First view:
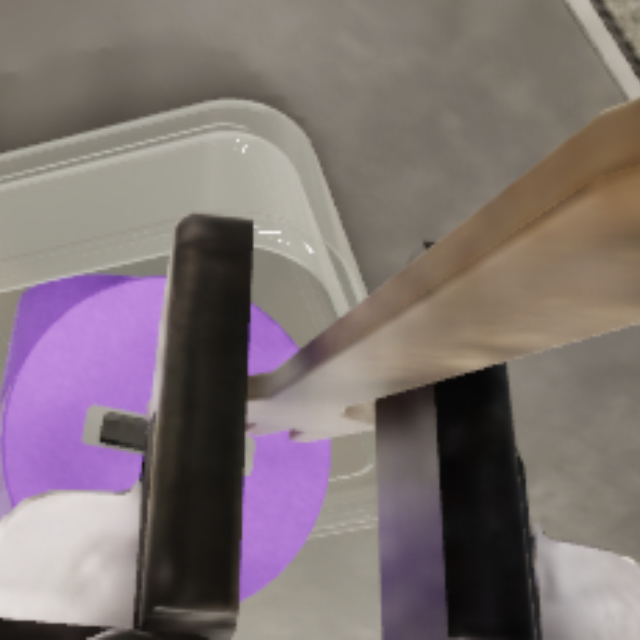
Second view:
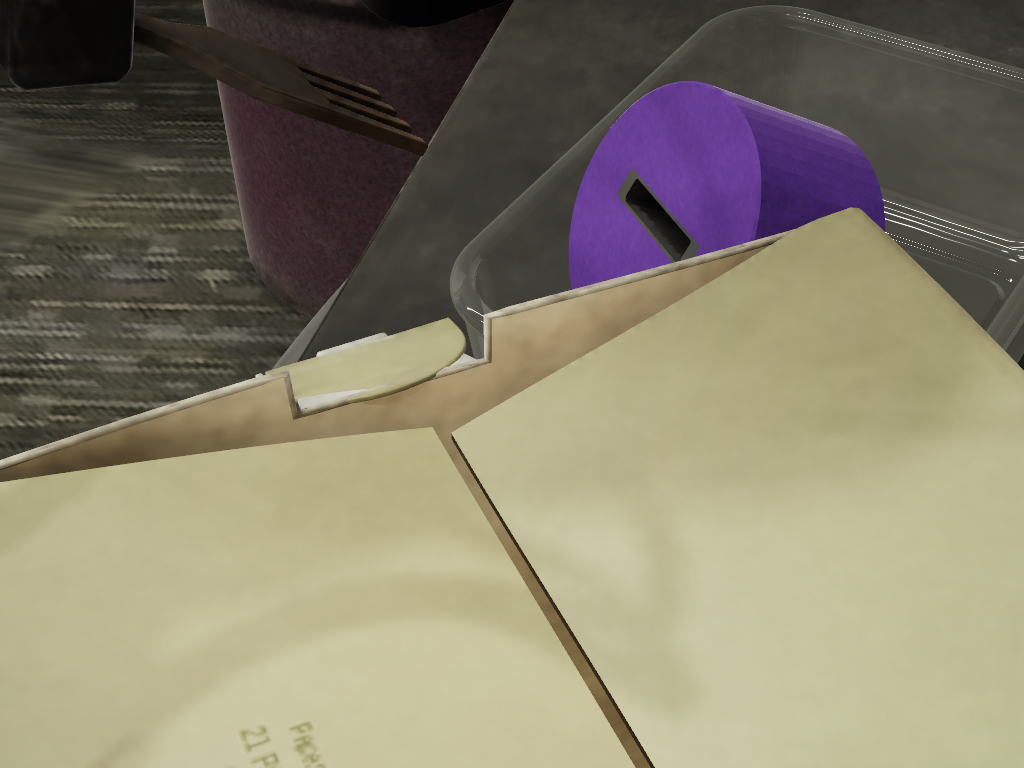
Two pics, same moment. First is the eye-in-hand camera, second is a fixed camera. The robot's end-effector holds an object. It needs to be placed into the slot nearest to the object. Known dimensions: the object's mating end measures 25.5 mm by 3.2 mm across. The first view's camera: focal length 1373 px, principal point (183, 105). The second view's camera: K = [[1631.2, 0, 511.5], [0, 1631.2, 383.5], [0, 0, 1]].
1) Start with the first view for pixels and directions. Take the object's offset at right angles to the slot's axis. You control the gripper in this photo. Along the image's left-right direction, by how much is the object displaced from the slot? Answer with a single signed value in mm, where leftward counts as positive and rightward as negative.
+5.8 mm
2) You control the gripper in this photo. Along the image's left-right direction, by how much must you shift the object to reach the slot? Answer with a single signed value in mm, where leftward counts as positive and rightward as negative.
-5.8 mm
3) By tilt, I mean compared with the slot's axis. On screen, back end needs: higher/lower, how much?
Higher, 4°
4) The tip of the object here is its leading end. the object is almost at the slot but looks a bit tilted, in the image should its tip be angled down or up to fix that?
its tip should be angled down.
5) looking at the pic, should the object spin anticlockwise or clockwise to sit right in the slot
clockwise
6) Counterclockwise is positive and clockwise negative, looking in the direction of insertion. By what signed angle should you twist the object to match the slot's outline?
-3°
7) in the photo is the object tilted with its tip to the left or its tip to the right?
right
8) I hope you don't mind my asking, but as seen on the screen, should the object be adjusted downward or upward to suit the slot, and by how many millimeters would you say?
Upward, 6.5 mm
